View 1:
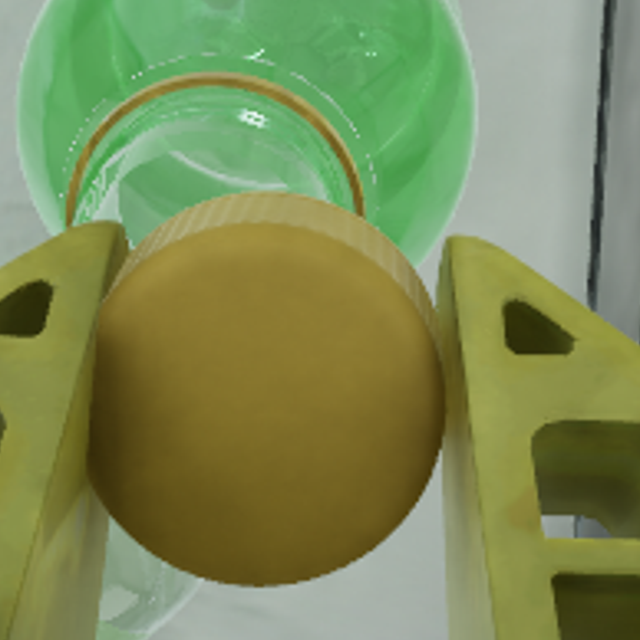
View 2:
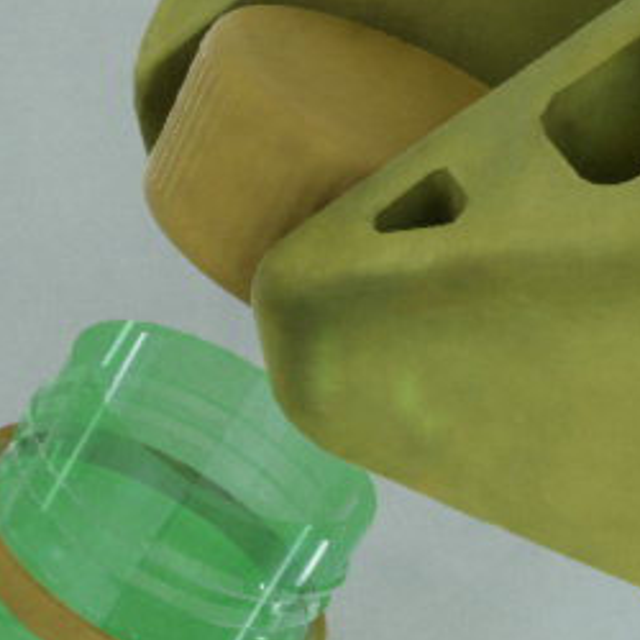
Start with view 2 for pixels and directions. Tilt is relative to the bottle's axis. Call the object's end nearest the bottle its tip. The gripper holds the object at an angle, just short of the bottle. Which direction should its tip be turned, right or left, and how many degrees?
Left, 5.1 degrees
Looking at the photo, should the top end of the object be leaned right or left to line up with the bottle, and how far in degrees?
Right, 5.1°
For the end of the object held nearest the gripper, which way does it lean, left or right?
left
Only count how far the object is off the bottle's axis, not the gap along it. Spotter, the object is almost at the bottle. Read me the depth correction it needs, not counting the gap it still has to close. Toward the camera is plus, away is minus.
+8.2 mm
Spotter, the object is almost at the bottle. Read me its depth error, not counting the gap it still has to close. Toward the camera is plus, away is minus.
-8.2 mm
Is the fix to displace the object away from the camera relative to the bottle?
No
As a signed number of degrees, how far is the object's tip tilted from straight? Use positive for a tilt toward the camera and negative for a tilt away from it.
-3.4°
